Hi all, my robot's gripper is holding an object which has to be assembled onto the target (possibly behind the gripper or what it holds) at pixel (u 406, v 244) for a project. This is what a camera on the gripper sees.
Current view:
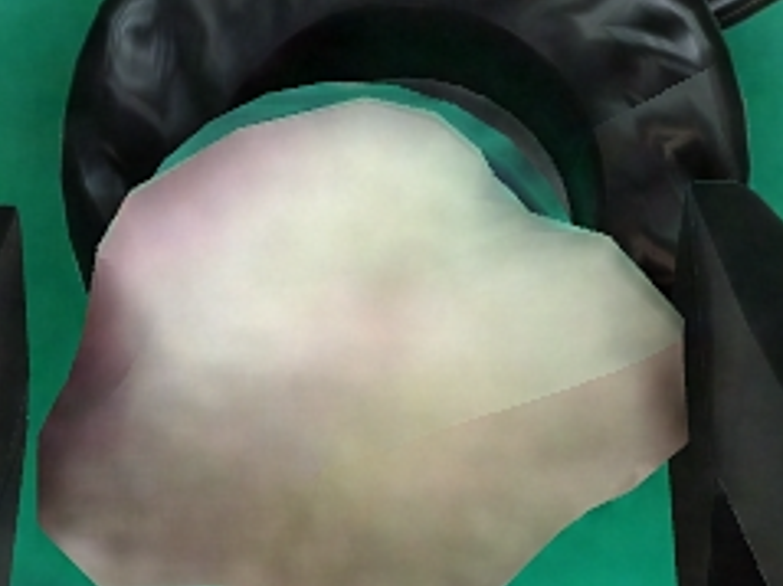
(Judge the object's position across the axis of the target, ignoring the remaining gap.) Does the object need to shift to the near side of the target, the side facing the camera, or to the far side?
near
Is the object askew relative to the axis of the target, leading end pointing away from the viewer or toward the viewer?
Toward
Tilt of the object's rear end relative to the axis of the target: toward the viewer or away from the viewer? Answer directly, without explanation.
Away
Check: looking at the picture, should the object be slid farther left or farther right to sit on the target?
Farther right
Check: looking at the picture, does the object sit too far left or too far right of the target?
Too far left
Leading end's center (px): (348, 311)
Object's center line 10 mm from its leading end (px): (344, 406)
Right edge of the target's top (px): (580, 244)
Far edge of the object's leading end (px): (349, 533)
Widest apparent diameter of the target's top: 348 px
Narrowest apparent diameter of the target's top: 331 px
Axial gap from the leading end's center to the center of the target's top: 4.4 mm
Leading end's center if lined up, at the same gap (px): (407, 275)
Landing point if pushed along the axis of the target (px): (349, 278)
